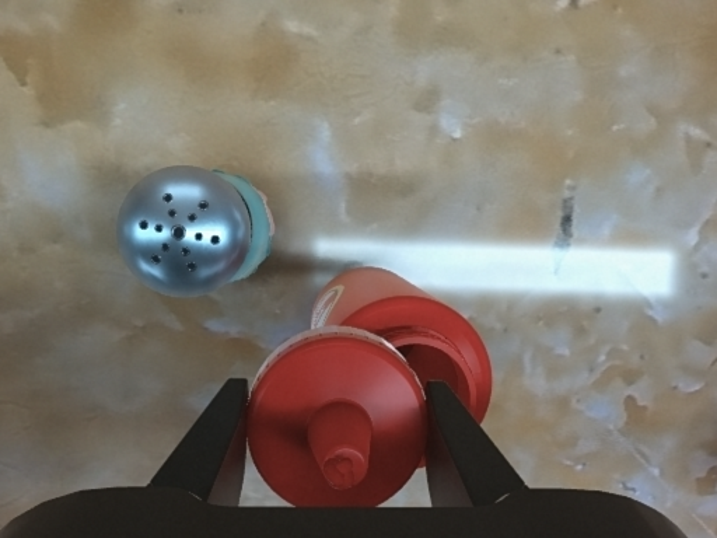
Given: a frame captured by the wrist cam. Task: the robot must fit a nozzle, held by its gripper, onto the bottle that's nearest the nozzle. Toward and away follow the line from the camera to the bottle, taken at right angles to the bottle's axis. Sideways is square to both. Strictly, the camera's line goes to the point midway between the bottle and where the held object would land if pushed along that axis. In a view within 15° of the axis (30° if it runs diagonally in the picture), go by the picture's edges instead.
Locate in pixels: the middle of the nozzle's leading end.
(334, 409)

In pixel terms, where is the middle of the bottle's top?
(414, 399)

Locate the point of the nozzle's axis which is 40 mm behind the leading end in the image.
(346, 473)

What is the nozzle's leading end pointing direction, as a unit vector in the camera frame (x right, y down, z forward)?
[-0.08, -0.08, 0.99]

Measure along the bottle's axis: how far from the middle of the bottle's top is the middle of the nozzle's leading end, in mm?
7 mm

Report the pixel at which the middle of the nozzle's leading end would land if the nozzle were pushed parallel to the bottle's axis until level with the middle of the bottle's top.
(333, 401)

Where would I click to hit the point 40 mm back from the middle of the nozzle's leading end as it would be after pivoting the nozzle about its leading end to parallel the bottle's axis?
(345, 472)

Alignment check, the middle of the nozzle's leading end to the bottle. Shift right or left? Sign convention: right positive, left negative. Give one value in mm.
18

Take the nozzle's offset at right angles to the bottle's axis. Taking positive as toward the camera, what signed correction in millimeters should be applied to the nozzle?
-7 mm

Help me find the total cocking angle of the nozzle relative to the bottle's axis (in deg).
0 degrees
